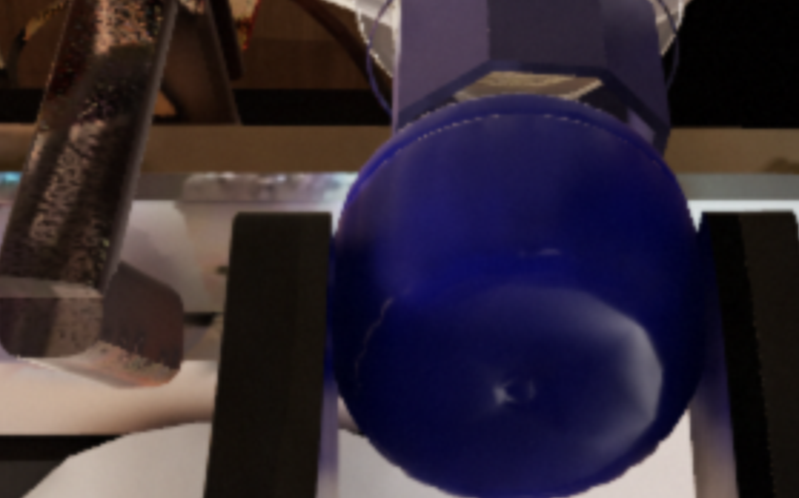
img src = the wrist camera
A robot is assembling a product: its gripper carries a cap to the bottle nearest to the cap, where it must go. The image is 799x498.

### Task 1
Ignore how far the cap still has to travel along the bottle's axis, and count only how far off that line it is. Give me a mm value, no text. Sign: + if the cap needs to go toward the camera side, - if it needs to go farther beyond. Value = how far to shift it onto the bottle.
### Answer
2
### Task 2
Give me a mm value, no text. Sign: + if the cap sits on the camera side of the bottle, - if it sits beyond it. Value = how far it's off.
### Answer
-2
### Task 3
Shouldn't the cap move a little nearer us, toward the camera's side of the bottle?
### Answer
Yes
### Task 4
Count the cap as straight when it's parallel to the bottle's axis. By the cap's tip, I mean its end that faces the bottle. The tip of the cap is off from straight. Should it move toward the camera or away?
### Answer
toward
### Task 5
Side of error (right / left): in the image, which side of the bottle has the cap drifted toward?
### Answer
Left
